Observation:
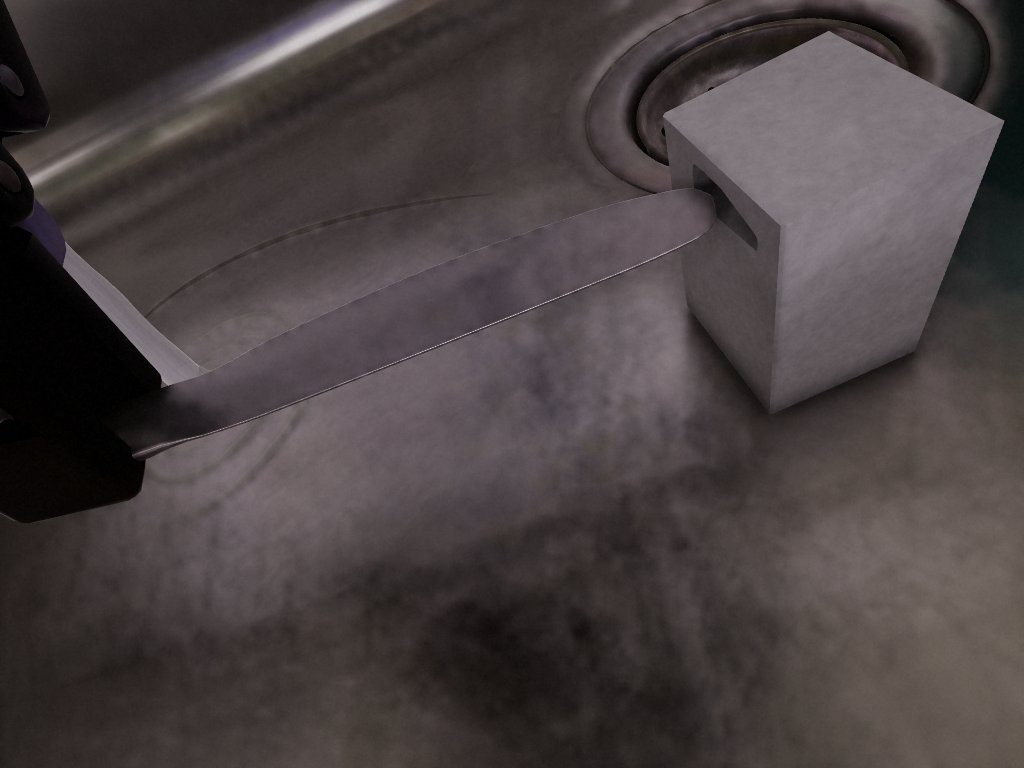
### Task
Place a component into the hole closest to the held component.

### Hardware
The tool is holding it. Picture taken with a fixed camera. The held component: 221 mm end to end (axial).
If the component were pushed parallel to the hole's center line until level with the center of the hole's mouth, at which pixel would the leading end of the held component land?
[717, 198]

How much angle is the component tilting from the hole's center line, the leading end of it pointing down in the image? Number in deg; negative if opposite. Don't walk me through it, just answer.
4.4

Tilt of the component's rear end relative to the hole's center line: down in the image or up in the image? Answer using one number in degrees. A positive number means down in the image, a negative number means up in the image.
-4.4

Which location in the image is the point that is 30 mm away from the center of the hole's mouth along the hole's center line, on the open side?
[553, 289]

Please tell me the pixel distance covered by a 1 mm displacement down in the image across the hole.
6.3

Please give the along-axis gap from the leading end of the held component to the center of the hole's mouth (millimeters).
0.4 mm

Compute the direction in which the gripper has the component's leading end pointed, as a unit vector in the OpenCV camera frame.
[0.93, -0.35, -0.10]

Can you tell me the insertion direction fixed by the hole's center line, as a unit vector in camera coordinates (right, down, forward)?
[0.90, -0.42, -0.08]

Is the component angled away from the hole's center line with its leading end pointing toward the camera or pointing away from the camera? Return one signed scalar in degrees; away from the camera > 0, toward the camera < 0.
-1.5

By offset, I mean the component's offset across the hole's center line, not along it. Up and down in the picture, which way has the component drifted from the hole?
Up

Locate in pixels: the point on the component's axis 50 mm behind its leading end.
[430, 312]

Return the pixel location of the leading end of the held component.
[714, 200]

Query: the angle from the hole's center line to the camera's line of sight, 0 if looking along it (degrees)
69.4 deg

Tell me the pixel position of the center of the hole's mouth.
[723, 207]

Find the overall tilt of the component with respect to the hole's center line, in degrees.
4.6 deg
